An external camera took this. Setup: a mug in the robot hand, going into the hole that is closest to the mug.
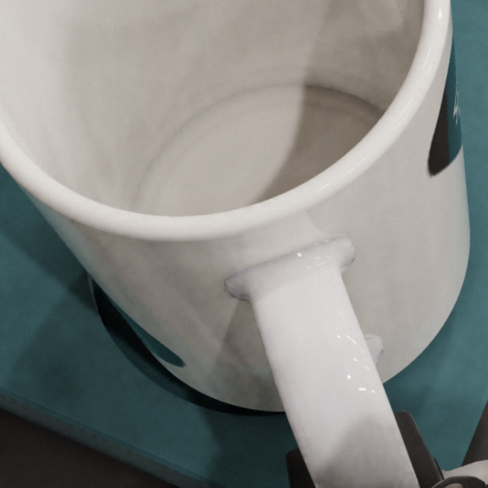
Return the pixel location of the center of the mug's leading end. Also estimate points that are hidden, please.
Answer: (290, 241)
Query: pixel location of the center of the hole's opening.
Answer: (259, 243)
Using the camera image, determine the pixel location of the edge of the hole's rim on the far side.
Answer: (253, 82)
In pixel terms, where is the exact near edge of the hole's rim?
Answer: (265, 416)
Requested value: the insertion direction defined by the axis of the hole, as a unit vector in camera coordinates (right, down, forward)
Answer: [0.03, 0.31, 0.95]
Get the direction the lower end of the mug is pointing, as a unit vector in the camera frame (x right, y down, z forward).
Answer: [0.19, 0.39, 0.90]
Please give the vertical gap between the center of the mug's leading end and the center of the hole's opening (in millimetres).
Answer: 13
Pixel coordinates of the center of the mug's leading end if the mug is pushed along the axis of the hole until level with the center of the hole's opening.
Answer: (290, 257)
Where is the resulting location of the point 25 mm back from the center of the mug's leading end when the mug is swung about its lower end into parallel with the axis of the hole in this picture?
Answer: (290, 207)
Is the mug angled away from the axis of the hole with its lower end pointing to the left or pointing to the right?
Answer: Right
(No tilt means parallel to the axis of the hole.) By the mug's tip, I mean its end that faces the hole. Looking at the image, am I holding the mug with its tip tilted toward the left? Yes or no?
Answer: No
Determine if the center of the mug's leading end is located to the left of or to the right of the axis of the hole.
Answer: Right
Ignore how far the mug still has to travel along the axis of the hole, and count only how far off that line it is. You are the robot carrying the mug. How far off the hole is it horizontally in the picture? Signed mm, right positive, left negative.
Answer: +8 mm
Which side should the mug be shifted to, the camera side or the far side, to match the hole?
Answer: The far side, 4 mm.
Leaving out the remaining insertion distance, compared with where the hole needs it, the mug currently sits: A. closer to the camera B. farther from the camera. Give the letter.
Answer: A
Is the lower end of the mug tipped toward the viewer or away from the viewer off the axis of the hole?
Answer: Toward
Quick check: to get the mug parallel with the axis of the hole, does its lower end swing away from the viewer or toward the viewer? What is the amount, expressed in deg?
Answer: 5.6° away
